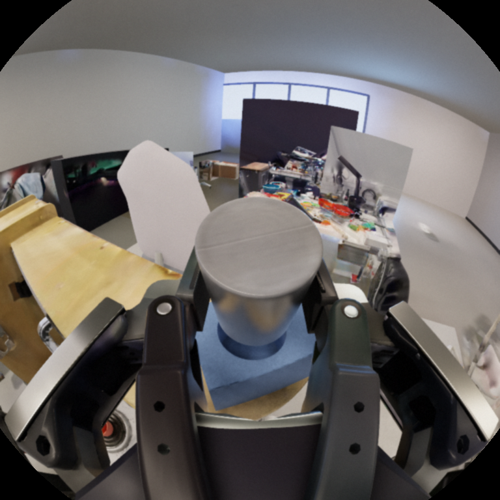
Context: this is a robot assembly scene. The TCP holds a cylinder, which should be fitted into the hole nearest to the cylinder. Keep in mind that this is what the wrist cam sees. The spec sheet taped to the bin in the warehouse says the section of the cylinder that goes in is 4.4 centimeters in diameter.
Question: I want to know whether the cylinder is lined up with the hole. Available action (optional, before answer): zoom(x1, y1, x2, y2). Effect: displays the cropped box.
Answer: zoom(160, 190, 390, 420)
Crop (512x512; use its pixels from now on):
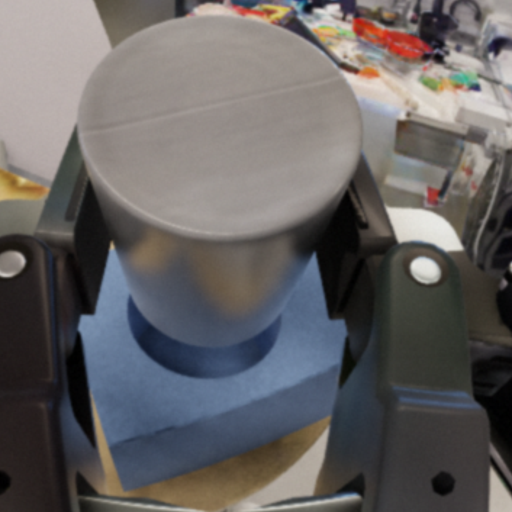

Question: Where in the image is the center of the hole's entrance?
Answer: (204, 309)

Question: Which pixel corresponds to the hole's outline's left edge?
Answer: (127, 298)

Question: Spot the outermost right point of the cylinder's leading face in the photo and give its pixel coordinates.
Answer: (293, 273)

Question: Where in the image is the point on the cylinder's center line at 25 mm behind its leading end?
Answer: (214, 221)

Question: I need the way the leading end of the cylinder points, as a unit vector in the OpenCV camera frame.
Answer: [-0.02, 0.61, 0.79]

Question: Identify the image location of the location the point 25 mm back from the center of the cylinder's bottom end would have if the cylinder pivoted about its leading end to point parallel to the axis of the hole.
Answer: (218, 193)

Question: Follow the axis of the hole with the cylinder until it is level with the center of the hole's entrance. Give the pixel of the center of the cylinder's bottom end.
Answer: (204, 309)

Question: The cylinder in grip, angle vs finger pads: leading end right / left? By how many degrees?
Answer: 1 deg left

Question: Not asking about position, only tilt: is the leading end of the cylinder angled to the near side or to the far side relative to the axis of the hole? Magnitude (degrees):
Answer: 18 deg to the far side

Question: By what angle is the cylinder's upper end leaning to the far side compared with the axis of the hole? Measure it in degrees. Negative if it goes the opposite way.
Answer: -18

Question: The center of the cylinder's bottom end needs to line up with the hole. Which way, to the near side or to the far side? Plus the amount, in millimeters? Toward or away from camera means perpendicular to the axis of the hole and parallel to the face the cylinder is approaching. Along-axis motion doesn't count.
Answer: 0.1 mm to the near side
